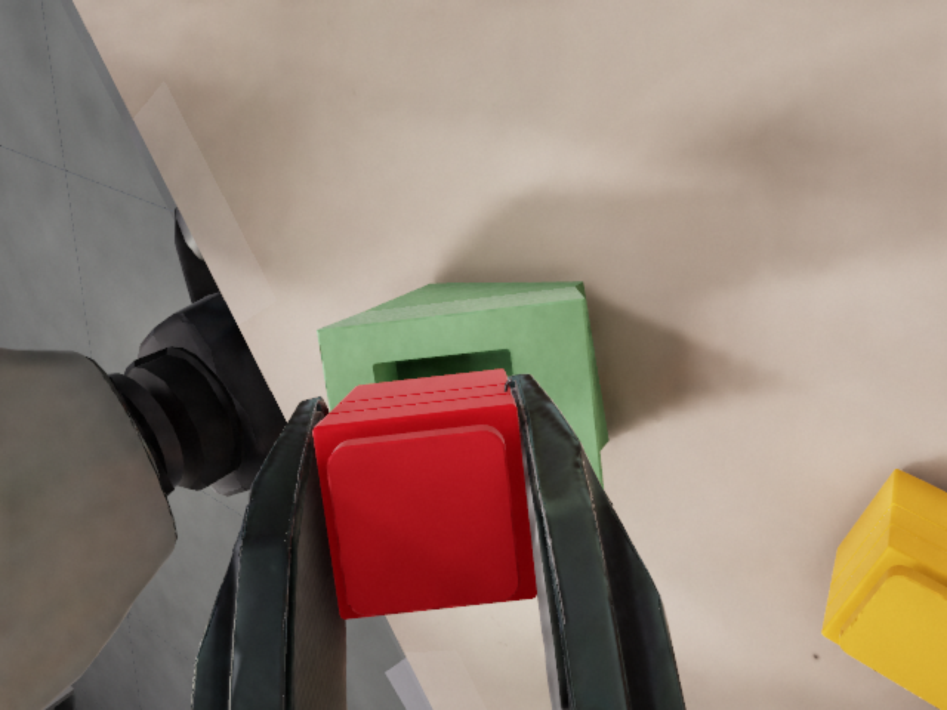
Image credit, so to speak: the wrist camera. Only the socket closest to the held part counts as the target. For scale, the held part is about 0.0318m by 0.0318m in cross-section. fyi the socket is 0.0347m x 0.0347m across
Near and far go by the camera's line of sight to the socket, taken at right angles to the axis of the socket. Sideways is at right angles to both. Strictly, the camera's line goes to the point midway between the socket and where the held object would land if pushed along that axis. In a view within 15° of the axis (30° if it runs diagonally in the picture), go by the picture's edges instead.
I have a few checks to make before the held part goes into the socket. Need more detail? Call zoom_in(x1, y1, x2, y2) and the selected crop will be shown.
zoom_in(290, 260, 680, 650)
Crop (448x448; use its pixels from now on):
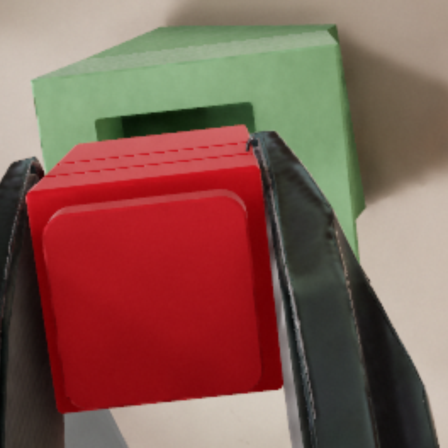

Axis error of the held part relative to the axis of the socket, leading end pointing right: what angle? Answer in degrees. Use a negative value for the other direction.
-4

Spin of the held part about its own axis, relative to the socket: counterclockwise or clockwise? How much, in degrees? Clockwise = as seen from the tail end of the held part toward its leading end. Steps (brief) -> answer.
Across its leading end, its midline runs from (85, 228) to (256, 209)
Matched to the socket, that would run from (85, 229) to (256, 208)
So it's rolled about 1° clockwise
Answer: 1° clockwise

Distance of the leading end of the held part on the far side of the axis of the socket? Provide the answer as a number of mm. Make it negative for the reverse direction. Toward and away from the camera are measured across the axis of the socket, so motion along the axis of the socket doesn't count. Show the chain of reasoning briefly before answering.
Leading end at (170, 219), socket at (182, 188)
Gap along the axis ≈ 26.8 mm
Pushed straight in, it lands at (188, 182)
Its miss has a component of 7.8 px towards the camera
Scale that way ≈ 4.42 px/mm
Offset = 7.8 / 4.42 = 1.8 mm
Answer: -1.8

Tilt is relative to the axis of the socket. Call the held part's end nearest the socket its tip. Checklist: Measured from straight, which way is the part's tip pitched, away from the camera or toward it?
The tip is pitched 4° away from the camera.

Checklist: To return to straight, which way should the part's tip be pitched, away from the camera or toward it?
The tip should be pitched 4° toward the camera.

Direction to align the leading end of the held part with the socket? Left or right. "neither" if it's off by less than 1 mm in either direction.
neither
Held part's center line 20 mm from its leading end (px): (164, 252)
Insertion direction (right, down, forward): [0.09, -0.16, 0.98]
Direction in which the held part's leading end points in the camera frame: [0.00, -0.12, 0.99]
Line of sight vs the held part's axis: 15°
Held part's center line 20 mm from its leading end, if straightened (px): (152, 256)
